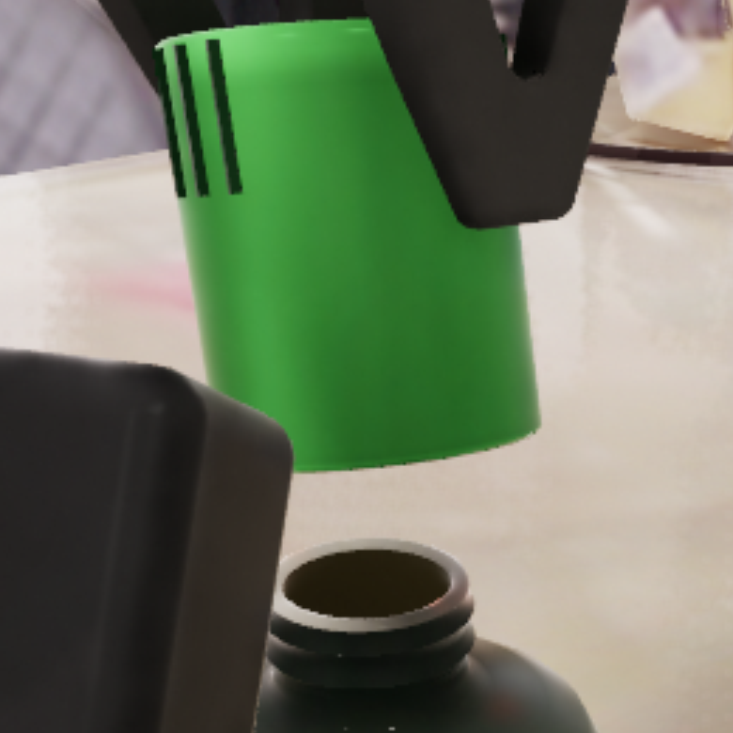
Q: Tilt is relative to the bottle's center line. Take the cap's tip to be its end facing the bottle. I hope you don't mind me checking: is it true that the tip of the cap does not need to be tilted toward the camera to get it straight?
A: Yes

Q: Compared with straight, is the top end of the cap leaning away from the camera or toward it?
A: Away

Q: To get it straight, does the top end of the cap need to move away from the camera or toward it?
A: Toward

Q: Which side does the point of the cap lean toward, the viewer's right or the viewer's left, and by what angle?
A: The viewer's right, 5°

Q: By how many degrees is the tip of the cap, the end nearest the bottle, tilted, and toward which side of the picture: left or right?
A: 5° to the right

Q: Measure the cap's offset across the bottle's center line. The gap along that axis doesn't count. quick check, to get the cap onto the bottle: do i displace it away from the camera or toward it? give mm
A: away from the camera, 7.8 mm

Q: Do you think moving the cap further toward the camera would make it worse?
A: Yes

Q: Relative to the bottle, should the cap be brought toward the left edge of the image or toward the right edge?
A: It should be brought toward the left edge.
